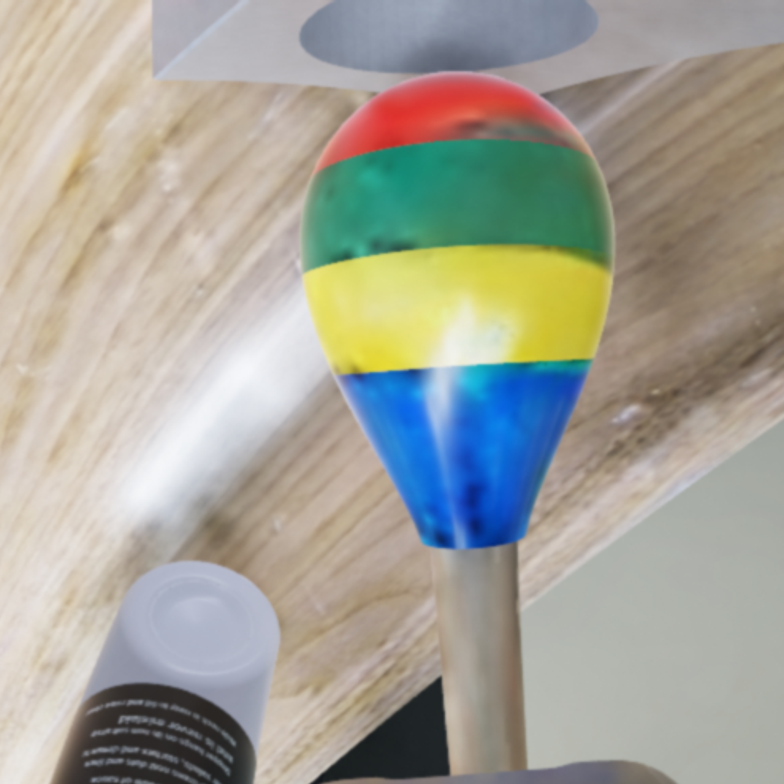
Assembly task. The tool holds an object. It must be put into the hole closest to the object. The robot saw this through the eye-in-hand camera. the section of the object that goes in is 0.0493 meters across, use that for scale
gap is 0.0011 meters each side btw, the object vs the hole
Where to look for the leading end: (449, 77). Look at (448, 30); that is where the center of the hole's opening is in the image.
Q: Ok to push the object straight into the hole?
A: Yes. It's lined up and straight, so push it straight in.

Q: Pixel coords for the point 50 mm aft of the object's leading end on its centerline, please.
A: (461, 335)

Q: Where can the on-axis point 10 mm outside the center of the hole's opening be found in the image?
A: (450, 77)

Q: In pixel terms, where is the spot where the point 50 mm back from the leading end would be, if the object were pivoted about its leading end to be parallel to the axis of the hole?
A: (462, 335)

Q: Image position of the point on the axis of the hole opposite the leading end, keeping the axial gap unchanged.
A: (450, 77)

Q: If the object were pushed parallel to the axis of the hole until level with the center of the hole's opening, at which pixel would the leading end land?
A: (447, 30)

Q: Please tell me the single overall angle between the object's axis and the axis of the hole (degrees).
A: 0°
